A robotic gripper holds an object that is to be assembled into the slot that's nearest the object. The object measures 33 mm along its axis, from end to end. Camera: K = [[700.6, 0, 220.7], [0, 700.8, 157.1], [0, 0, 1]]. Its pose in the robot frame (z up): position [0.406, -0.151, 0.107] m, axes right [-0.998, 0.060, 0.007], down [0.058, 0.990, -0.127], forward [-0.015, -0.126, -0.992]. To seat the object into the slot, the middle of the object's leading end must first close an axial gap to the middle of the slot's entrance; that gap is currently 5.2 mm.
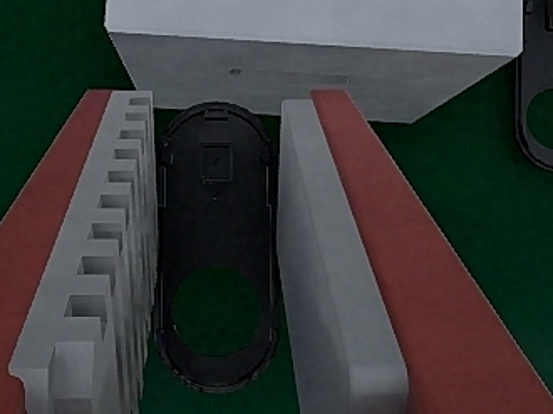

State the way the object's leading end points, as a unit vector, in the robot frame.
[-0.06, -1.00, 0.02]

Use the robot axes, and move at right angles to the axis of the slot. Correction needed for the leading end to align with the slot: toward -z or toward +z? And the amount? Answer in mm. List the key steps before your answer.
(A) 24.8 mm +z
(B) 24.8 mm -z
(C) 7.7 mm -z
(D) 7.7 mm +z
Move to the right ≈ 8.5 mm, along [-0.99, 0.12, 0.04]
Move away from the viewer ≈ 8.0 mm, along [-0.04, 0.00, -1.00]
z: 8.5 × 0.04 + 8.0 × -1.0 = -7.7 mm
Final answer: C

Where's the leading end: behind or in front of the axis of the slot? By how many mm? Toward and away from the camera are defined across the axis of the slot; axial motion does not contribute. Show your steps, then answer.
Leading end at [216, 101], slot at [288, 77]
Gap along the axis ≈ 5.2 mm
Pushed straight in, it lands at [218, 57]
Its miss has a component of 16.9 px toward the viewer
Scale that way ≈ 2.11 px/mm
Offset = 16.9 / 2.11 = 8.0 mm
Final answer: 8.0 mm in front

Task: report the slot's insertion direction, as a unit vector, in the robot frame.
[-0.12, -0.99, 0.00]

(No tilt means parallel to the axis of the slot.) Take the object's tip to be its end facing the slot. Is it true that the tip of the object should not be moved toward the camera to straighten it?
Yes

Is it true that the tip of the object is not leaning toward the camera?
No

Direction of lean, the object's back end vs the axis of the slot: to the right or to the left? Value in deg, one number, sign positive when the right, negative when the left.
4

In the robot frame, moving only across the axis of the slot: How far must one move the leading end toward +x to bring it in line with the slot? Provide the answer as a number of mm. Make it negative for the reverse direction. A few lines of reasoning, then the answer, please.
Move to the right ≈ 8.5 mm, along [-0.99, 0.12, 0.04]
Move away from the viewer ≈ 8.0 mm, along [-0.04, 0.00, -1.00]
x: 8.5 × -0.99 + 8.0 × -0.04 = -8.7 mm
Final answer: -8.7

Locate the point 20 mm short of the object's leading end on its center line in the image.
[216, 277]

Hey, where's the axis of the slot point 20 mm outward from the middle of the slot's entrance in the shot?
[280, 235]

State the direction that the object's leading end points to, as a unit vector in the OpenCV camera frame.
[0.00, -0.99, 0.10]

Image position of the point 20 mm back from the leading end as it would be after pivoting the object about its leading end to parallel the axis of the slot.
[205, 277]
